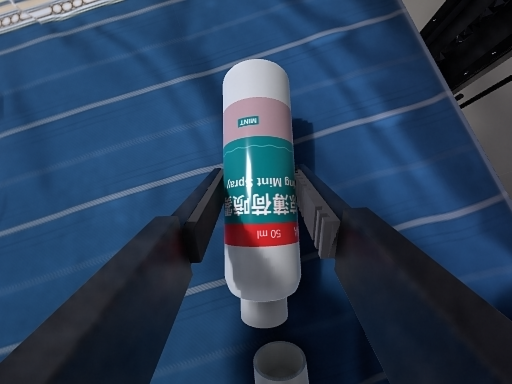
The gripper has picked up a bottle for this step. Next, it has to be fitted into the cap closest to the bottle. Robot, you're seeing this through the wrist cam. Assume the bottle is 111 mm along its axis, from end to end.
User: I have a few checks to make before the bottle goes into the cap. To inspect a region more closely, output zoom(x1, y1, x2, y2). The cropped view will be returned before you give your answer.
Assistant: zoom(130, 94, 420, 384)
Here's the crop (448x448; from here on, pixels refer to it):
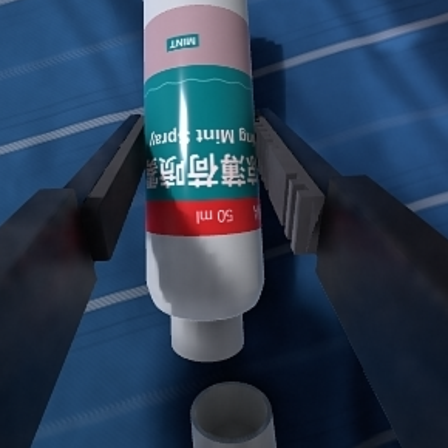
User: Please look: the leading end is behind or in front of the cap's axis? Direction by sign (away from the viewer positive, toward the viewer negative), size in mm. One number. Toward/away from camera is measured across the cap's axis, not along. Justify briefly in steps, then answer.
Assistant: Leading end at (207, 340), cap at (230, 408)
Gap along the axis ≈ 23.9 mm
Pushed straight in, it lands at (216, 434)
Its miss has a component of 25.0 px toward the viewer
Scale that way ≈ 2.77 px/mm
Offset = 25.0 / 2.77 = 9.0 mm
Answer: -9.0
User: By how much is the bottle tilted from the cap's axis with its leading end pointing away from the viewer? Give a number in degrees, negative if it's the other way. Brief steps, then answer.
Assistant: If it were straight, the bottle would be seen about 65° from end-on
It's seen about 64° from end-on
Its tail end leans 65 - 64 = 1° toward the viewer, so its leading end points away from the viewer
Answer: +1
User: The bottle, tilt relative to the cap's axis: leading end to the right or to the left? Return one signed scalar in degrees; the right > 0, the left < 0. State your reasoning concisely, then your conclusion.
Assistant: Leading end at (207, 340)
50 mm back along its center line: (201, 165)
If it were straight, that would be at (190, 166)
The difference has a component of 10.3 px to the right
At about 3.22 px/mm, that's 10.3 / 3.22 = 3.2 mm
Its tail end leans asin(3.2 / 50) = 4° that way, so its leading end points to the left
Answer: -4
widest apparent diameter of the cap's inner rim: 72 px
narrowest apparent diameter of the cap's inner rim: 54 px
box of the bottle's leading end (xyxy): [171, 322, 243, 362]
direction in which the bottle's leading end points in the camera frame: [0.03, 0.99, -0.13]
